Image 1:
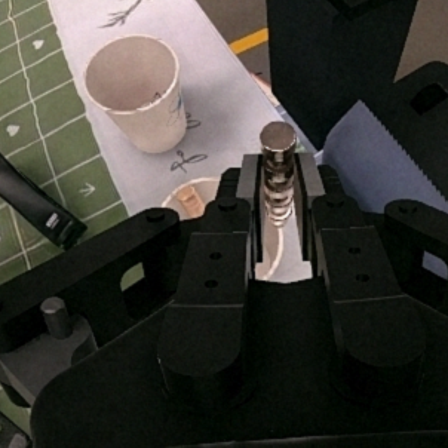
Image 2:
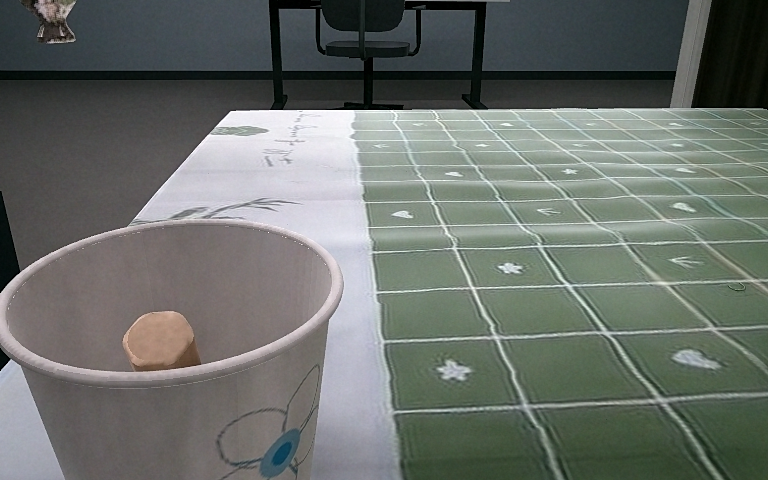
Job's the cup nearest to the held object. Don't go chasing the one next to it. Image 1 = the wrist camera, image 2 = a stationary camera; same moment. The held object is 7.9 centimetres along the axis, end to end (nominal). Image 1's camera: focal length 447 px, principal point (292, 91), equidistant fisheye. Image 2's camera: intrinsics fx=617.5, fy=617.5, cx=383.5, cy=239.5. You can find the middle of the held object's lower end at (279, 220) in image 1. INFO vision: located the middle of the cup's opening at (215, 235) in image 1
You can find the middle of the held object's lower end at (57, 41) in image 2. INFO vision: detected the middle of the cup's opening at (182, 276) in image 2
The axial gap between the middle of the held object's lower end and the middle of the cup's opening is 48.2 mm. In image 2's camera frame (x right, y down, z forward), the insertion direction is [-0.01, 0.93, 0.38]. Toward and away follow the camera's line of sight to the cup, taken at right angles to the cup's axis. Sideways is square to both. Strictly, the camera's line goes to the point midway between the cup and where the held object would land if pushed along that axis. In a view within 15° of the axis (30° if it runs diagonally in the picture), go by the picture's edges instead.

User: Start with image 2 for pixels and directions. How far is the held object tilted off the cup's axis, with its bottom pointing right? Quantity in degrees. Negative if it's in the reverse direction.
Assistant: 2
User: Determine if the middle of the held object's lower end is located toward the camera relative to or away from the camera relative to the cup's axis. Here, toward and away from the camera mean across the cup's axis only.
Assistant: away
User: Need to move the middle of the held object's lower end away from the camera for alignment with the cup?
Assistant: no
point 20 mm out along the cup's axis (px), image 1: (210, 225)
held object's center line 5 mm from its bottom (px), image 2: (52, 18)
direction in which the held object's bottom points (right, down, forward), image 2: [0.02, 0.92, 0.39]
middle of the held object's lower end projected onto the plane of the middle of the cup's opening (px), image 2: (92, 236)
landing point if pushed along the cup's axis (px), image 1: (281, 246)
